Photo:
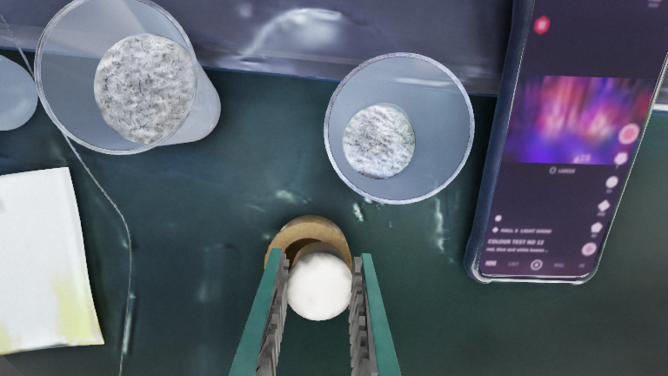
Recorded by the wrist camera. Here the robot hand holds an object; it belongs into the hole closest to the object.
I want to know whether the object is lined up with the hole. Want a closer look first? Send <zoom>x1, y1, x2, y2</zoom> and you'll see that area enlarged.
<zoom>240, 190, 380, 330</zoom>
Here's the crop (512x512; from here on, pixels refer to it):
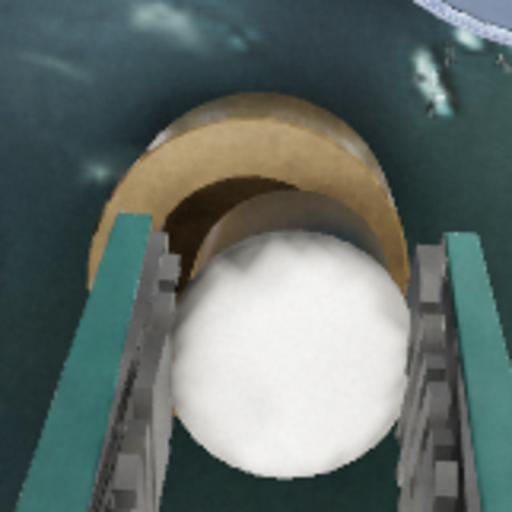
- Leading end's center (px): [291, 283]
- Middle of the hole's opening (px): [249, 277]
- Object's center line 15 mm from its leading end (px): [291, 332]
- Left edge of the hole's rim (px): [146, 265]
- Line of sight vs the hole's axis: 20°
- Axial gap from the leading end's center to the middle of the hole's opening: 3.2 mm
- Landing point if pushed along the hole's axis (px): [292, 275]
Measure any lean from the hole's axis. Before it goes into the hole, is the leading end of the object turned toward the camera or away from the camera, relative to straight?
toward
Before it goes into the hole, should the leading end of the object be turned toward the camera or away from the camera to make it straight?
away
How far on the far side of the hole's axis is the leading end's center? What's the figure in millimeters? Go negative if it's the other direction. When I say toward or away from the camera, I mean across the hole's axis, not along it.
-0.9
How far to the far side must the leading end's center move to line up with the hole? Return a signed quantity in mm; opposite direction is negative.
0.9
